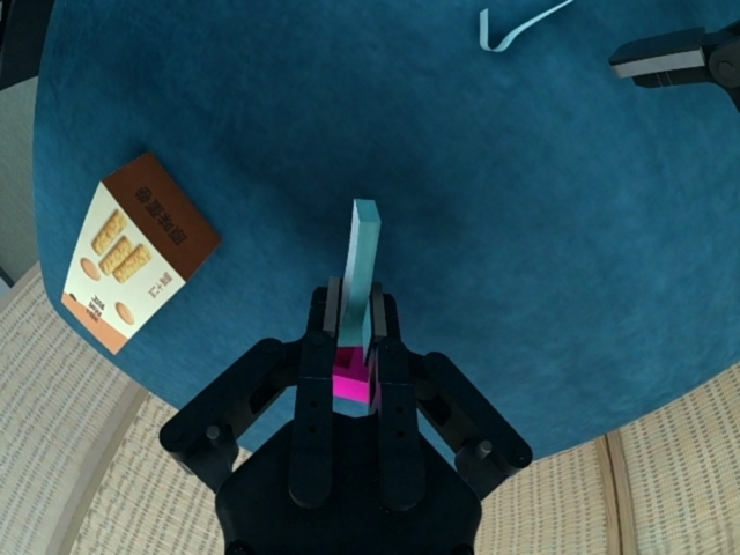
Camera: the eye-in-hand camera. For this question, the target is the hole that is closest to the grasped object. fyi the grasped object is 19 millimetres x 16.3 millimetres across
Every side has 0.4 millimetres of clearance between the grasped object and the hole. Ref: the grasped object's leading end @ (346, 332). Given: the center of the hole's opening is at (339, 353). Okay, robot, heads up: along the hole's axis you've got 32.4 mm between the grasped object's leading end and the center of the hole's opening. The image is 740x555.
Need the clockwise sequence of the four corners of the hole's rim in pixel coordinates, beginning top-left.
(330, 339), (355, 345), (349, 369), (322, 362)
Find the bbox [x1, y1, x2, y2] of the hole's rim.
[322, 339, 355, 369]
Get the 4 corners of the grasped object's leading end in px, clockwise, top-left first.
(330, 320), (358, 320), (362, 346), (332, 346)
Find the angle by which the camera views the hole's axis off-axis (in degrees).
37 deg
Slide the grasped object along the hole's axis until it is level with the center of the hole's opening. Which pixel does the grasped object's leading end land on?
(342, 366)
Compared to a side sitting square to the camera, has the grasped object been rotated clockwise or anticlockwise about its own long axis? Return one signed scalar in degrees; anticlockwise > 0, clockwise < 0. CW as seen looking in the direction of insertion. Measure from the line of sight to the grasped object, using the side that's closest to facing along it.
10
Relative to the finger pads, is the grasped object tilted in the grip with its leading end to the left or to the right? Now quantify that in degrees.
Right, 1 deg
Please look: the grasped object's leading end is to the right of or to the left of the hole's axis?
Right
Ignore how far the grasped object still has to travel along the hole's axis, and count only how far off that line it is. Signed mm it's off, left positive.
-2.6 mm
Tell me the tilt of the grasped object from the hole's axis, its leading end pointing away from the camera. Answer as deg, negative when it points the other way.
-1
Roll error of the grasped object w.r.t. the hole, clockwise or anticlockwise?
Anticlockwise
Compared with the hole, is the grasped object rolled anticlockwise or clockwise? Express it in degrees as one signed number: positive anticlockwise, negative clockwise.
18
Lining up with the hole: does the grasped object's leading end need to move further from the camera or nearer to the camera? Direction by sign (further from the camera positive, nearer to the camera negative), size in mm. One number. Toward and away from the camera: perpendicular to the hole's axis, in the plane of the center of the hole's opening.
9.3
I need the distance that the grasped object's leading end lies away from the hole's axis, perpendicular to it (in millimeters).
9.6 mm
